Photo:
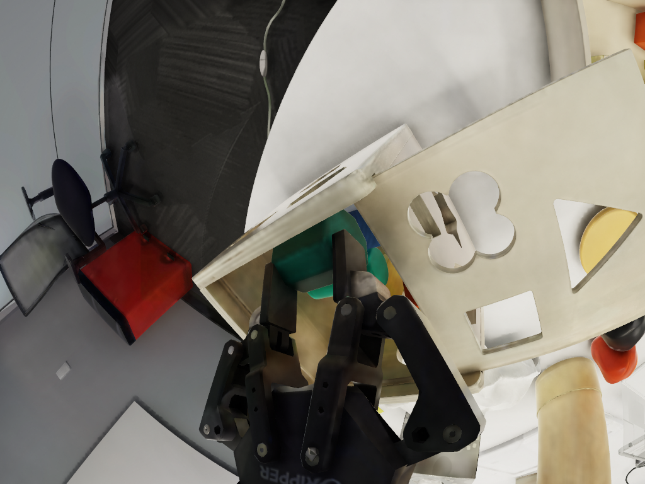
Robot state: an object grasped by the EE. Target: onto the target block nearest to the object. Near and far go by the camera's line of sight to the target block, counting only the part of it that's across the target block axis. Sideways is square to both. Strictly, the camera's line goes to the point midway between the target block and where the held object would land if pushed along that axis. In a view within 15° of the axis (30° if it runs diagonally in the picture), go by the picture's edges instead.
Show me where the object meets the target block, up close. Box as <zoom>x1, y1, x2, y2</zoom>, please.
<zoom>280, 140, 410, 270</zoom>
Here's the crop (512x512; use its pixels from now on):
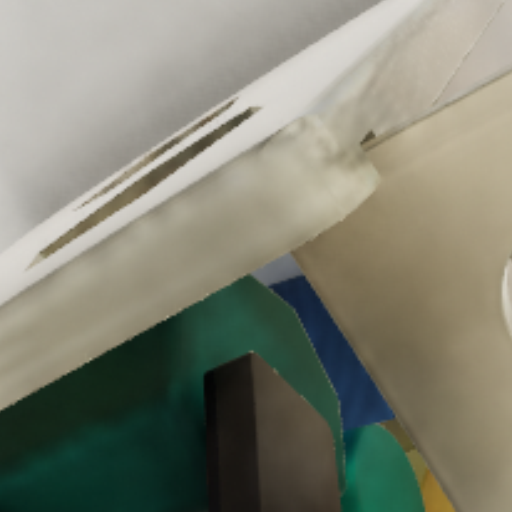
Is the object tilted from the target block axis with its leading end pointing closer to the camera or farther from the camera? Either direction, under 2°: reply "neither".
farther
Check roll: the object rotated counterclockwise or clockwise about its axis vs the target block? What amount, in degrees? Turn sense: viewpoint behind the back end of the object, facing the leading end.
8° counterclockwise
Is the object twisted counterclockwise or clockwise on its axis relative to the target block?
counterclockwise
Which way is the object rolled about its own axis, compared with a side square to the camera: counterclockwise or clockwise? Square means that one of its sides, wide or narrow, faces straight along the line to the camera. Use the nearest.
clockwise
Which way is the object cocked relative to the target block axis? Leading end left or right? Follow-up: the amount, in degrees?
10° right
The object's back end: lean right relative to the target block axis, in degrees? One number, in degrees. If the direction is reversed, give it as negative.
-10
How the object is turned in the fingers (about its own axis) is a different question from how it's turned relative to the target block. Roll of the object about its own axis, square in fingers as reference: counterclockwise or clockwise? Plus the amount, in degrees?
1° counterclockwise
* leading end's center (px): [214, 397]
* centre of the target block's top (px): [289, 366]
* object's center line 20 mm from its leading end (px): [152, 442]
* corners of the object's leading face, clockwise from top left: [96, 387], [290, 296], [346, 409], [147, 486]
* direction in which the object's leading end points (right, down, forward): [0.48, -0.32, 0.82]
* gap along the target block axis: 17.5 mm
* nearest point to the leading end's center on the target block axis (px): [256, 417]
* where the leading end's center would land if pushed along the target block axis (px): [250, 347]
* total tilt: 11°
